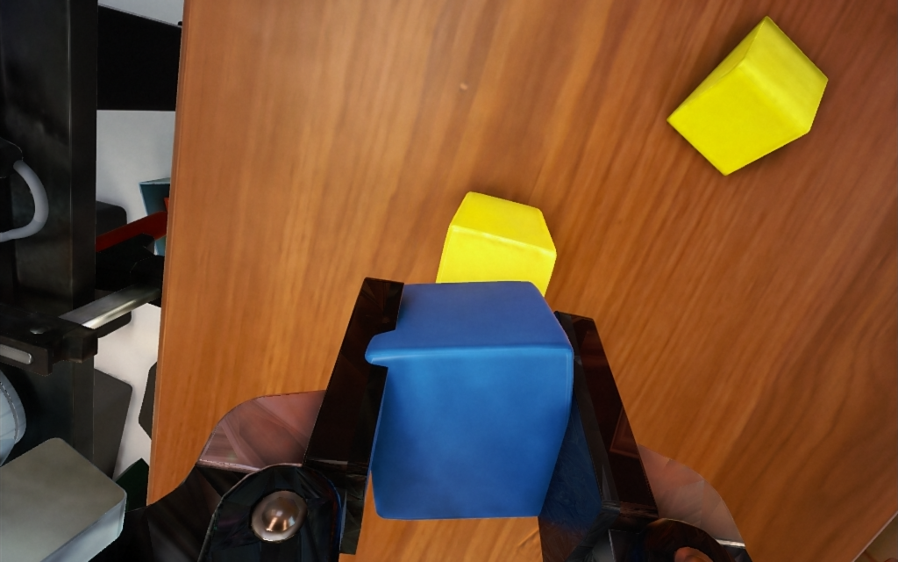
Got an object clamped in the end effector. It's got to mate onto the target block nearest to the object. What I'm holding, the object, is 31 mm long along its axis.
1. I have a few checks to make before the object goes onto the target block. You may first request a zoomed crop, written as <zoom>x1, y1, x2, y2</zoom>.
<zoom>320, 190, 690, 560</zoom>
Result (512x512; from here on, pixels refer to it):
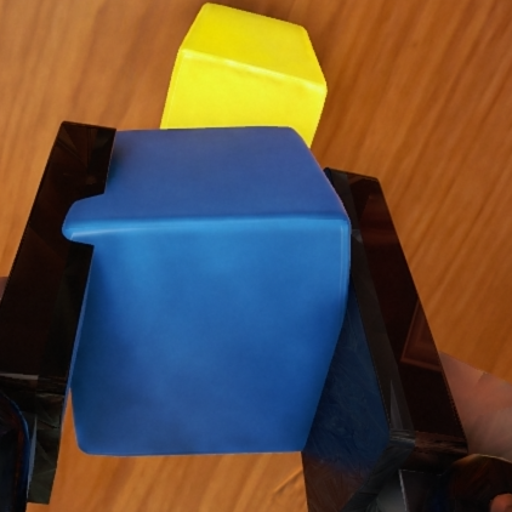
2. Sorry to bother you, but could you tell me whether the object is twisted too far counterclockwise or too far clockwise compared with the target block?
Counterclockwise
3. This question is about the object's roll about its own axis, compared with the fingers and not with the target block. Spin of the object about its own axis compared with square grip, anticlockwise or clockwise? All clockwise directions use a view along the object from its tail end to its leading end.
anticlockwise
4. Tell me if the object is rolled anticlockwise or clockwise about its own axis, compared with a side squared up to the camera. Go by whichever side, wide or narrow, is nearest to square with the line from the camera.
clockwise
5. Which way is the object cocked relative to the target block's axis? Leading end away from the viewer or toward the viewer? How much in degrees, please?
away, 2.4°
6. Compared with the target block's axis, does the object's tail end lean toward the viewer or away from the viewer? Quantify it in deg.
toward, 2.4°
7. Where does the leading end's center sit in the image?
[195, 218]
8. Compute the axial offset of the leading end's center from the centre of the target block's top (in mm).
27.5 mm
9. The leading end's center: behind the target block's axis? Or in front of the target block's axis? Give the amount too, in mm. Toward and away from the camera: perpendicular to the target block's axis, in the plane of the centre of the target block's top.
behind, 3.6 mm
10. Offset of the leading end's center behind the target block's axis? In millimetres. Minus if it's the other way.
3.6
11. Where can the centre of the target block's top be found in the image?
[234, 138]
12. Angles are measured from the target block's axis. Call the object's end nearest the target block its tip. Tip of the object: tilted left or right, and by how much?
Left by 7.3°
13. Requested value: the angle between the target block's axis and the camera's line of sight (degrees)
20.7°
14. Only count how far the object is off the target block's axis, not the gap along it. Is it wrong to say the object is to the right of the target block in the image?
Yes
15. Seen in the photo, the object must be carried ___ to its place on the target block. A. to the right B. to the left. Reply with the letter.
A
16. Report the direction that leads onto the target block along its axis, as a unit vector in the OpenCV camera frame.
[0.12, -0.33, 0.94]
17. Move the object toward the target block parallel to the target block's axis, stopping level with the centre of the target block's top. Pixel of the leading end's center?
[208, 151]
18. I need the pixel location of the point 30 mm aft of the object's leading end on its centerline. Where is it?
[205, 344]
